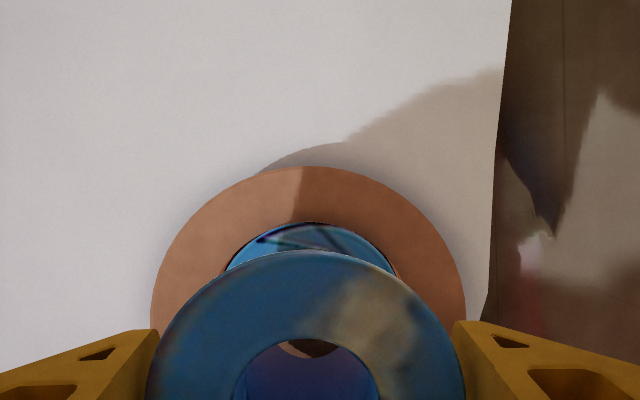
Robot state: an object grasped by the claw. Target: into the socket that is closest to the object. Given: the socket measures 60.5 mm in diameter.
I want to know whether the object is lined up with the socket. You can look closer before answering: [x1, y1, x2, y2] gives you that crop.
[140, 40, 500, 400]
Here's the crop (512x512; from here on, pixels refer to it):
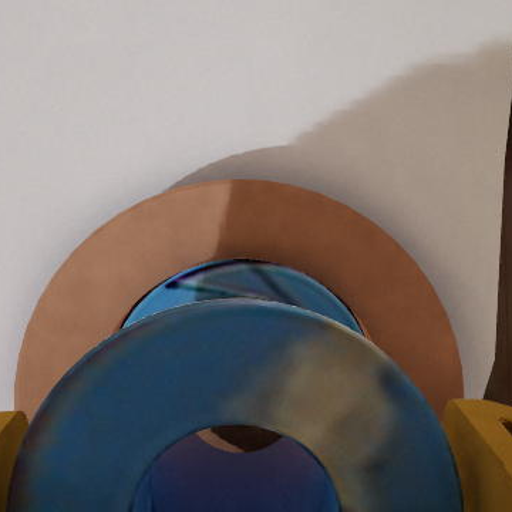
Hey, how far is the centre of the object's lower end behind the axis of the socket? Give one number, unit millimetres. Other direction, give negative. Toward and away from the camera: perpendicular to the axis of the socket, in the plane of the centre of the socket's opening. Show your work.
Leading end at (241, 392), socket at (240, 405)
Gap along the axis ≈ 1.9 mm
Pushed straight in, it lands at (241, 390)
Its miss has a component of 15.5 px toward the viewer
Scale that way ≈ 4.77 px/mm
Offset = 15.5 / 4.77 = 3.2 mm
Final answer: -3.2
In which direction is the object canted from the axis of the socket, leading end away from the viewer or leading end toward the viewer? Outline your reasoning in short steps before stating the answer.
If it were straight, the object would be seen about 17° from end-on
It's seen about 16° from end-on
Its rear end leans 17 - 16 = 1° toward the viewer, so its leading end points away from the viewer
Final answer: Away
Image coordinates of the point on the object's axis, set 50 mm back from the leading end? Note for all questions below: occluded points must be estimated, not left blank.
(236, 501)
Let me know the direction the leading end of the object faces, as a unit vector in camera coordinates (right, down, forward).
[-0.01, -0.03, 1.00]
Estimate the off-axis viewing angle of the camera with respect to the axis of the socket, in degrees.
18°
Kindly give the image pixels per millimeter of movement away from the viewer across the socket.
4.8
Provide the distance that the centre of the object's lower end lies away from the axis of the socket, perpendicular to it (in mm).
3.3 mm
